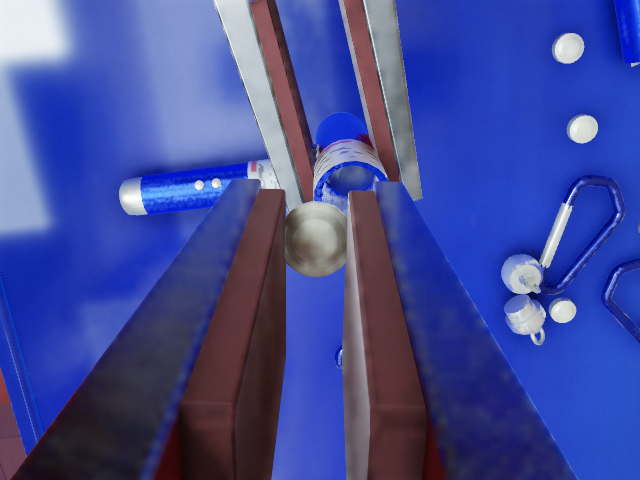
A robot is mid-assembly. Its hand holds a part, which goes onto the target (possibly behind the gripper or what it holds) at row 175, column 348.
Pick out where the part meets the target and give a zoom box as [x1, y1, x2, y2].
[170, 60, 440, 330]
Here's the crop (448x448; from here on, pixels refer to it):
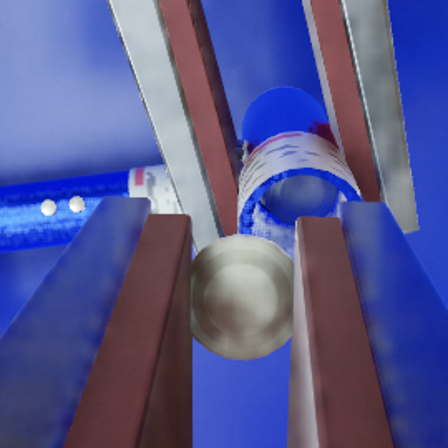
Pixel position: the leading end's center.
[242, 294]
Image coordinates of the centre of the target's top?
[295, 191]
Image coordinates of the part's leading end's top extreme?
[243, 233]
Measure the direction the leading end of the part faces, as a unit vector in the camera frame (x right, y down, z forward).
[0.02, -0.11, 0.99]
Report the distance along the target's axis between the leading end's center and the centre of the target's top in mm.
Can't tell exactly from nearly end-on: probably 37 to 50 mm. A look from the side would settle it.
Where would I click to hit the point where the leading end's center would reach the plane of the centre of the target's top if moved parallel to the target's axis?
[252, 166]
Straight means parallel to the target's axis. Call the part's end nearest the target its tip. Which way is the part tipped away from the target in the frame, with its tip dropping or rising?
dropping
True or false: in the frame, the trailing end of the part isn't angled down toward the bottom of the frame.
True
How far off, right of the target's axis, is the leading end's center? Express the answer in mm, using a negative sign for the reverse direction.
-5.1
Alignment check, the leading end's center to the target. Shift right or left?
Right
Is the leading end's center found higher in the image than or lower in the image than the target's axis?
Higher
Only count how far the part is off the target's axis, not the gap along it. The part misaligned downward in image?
No
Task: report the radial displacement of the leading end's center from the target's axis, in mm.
5.9 mm
